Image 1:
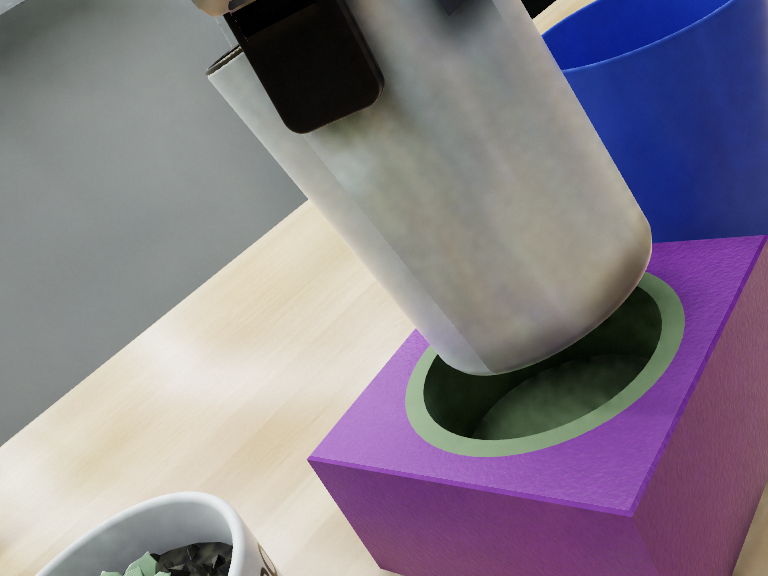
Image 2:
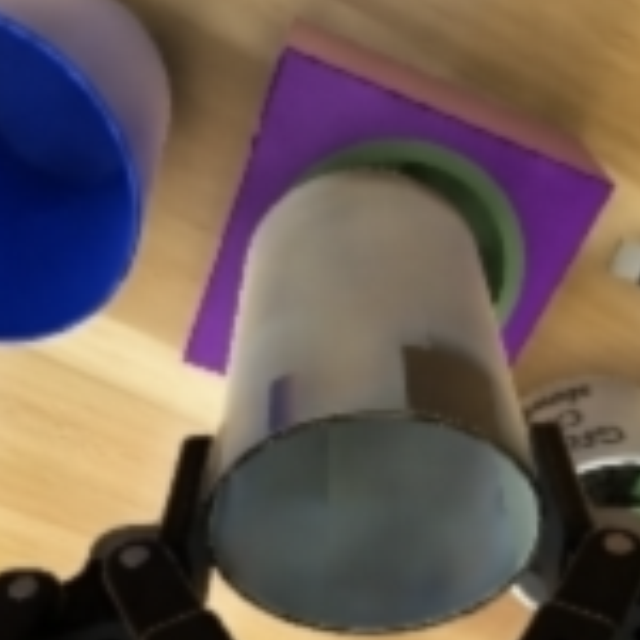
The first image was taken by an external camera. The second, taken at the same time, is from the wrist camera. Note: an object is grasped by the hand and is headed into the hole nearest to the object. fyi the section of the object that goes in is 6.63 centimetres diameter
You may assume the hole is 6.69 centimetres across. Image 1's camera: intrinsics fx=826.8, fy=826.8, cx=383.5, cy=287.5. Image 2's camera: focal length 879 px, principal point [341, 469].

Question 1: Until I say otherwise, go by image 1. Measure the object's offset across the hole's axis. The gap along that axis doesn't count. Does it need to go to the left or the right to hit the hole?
left

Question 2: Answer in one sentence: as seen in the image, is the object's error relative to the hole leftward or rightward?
Its error is rightward.

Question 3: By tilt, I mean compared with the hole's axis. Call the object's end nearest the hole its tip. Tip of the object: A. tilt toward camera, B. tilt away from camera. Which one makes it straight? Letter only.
B

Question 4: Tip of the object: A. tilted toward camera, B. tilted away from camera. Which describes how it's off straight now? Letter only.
A

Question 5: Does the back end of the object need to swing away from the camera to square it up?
No

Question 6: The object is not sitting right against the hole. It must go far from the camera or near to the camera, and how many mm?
Near to the camera, by 6.8 mm.

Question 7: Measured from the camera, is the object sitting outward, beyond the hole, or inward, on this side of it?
Outward

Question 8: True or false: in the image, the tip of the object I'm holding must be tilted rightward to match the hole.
False
